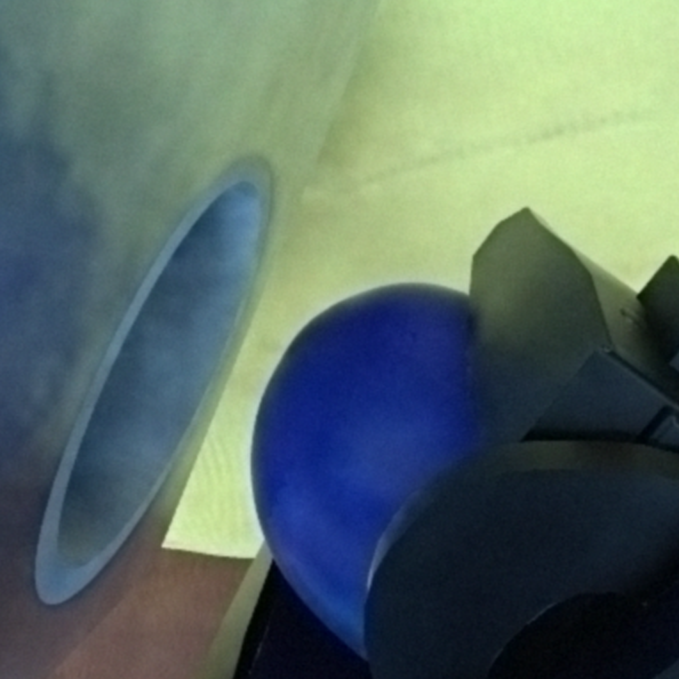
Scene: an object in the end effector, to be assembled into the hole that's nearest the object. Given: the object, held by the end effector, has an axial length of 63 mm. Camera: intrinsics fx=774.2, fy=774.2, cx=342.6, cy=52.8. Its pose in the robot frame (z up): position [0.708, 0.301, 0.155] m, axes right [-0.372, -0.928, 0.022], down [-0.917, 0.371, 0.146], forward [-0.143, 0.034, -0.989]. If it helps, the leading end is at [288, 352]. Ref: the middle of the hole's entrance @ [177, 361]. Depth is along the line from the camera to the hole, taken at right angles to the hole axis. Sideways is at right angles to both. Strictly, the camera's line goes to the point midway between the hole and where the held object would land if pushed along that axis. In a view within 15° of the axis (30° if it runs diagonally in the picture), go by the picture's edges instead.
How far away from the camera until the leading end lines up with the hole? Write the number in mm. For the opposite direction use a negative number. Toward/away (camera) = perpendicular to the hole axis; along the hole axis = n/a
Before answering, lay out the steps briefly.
Leading end at [288, 352], hole at [177, 361]
Gap along the axis ≈ 9.2 mm
Pushed straight in, it lands at [218, 320]
Its miss has a component of 19.7 px farther from the camera
Scale that way ≈ 2.17 px/mm
Offset = 19.7 / 2.17 = 9.1 mm
Final answer: -9.1
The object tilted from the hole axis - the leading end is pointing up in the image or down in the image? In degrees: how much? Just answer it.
13 degrees up
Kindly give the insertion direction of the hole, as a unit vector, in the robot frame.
[0.61, 0.74, -0.28]
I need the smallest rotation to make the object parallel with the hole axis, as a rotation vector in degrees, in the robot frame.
[-5, 12, 21]
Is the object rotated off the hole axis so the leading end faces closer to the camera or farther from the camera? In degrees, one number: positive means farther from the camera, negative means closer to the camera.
-21
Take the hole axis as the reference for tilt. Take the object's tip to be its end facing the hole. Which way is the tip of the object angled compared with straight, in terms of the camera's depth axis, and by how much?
Toward the camera, 21°
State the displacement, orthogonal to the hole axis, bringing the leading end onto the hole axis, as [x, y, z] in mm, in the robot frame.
[1.7, 2.5, 10.2]
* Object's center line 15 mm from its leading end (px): [387, 431]
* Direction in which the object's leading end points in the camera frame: [-0.77, -0.64, -0.04]
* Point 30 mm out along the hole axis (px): [446, 489]
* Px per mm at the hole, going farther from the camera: 2.4
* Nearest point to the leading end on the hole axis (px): [255, 398]
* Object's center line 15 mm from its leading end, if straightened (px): [409, 407]
